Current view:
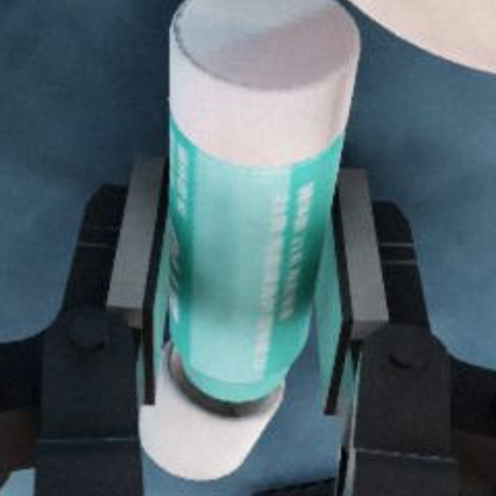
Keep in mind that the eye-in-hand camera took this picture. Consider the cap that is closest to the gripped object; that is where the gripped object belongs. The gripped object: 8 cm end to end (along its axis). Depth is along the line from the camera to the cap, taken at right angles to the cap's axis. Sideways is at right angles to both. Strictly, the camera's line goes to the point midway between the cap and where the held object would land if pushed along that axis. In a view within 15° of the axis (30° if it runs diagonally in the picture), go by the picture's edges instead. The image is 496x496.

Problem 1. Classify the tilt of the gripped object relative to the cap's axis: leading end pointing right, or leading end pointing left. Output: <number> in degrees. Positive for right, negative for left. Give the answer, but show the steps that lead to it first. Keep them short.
Leading end at (235, 355)
50 mm back along its center line: (252, 180)
If it were straight, that would be at (329, 177)
The difference has a component of 66.6 px left
At about 6.41 px/mm, that's 66.6 / 6.41 = 10.4 mm
Its back end leans asin(10.4 / 50) = 12° that way, so its leading end points right
Answer: 12

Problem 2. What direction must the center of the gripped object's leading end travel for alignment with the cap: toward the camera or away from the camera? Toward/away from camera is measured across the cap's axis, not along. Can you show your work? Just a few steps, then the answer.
Leading end at (235, 355), cap at (224, 370)
Gap along the axis ≈ 8.6 mm
Pushed straight in, it lands at (223, 379)
Its miss has a component of 8.7 px toward the camera
Scale that way ≈ 3.9 px/mm
Offset = 8.7 / 3.9 = 2.2 mm
Answer: Away

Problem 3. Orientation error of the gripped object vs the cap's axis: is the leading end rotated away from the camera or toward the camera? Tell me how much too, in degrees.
8 deg away
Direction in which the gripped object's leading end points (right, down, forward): [-0.08, 0.78, 0.63]
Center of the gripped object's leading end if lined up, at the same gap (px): (237, 346)
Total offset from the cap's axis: 2.3 mm
